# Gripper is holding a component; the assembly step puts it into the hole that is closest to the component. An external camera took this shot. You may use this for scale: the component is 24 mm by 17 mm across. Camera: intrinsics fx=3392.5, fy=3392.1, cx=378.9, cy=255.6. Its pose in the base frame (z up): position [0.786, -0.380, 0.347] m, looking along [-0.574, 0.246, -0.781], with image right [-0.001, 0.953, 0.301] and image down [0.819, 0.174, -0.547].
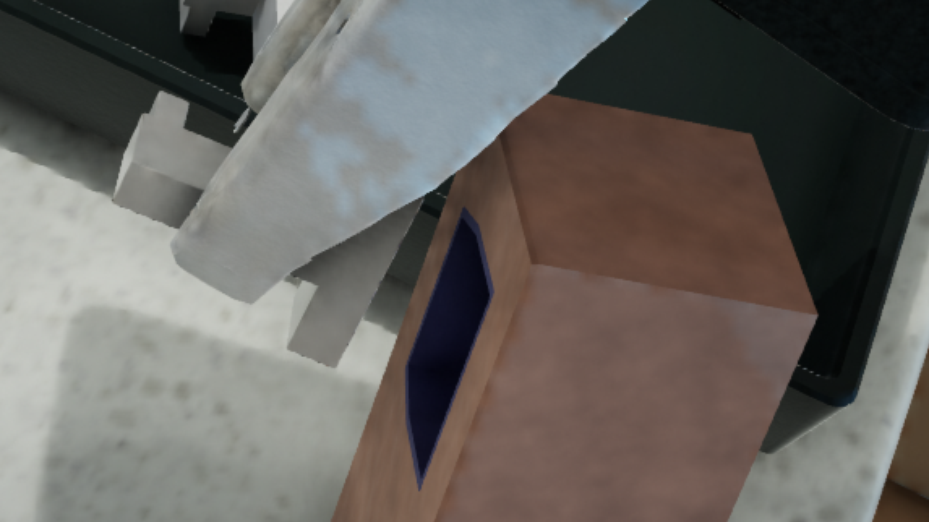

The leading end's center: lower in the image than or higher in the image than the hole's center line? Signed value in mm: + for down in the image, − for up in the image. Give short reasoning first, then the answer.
Leading end at (383, 246), hole at (444, 340)
Gap along the axis ≈ 7.1 mm
Pushed straight in, it lands at (444, 257)
Its miss has a component of 81.5 px up in the image
Scale that way ≈ 9.13 px/mm
Offset = 81.5 / 9.13 = 8.9 mm
Final answer: -8.9
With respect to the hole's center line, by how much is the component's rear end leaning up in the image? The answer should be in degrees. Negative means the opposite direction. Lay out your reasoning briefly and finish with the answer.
Leading end at (383, 246)
30 mm back along its center line: (130, 143)
If it were straight, that would be at (118, 197)
The difference has a component of 55.8 px up in the image
At about 9.25 px/mm, that's 55.8 / 9.25 = 6.0 mm
Its rear end leans asin(6.0 / 30) = 12° that way, so its leading end points down in the image
Final answer: 12
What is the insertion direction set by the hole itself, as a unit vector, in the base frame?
[0.00, 1.00, 0.00]
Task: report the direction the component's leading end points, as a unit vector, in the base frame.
[0.21, 0.98, -0.05]
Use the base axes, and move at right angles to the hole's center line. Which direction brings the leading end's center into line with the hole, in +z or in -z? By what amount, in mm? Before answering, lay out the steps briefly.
Move down in the image ≈ 8.9 mm, along [0.81, 0.00, -0.58]
Move away from the camera ≈ -5.9 mm, along [-0.58, 0.00, -0.81]
z: 8.9 × -0.58 + -5.9 × -0.81 = -0.4 mm
Final answer: -z, 0.4 mm
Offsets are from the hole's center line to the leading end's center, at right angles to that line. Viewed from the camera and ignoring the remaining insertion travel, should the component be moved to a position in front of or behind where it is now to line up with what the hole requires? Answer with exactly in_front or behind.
in_front
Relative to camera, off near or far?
Far
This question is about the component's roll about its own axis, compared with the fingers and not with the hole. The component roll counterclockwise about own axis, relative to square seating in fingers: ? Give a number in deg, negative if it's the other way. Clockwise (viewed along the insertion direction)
1
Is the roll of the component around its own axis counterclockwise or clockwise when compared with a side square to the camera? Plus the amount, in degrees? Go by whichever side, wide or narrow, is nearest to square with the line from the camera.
Clockwise, 30°
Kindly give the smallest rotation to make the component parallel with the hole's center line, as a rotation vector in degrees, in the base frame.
[3, 0, 12]
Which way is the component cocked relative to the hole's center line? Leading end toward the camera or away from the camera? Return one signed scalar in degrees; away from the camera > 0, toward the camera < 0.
-5
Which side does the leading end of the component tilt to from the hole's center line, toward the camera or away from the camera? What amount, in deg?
Toward, 5°
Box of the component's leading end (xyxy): [336, 140, 428, 366]
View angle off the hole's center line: 74°
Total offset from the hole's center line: 10.7 mm
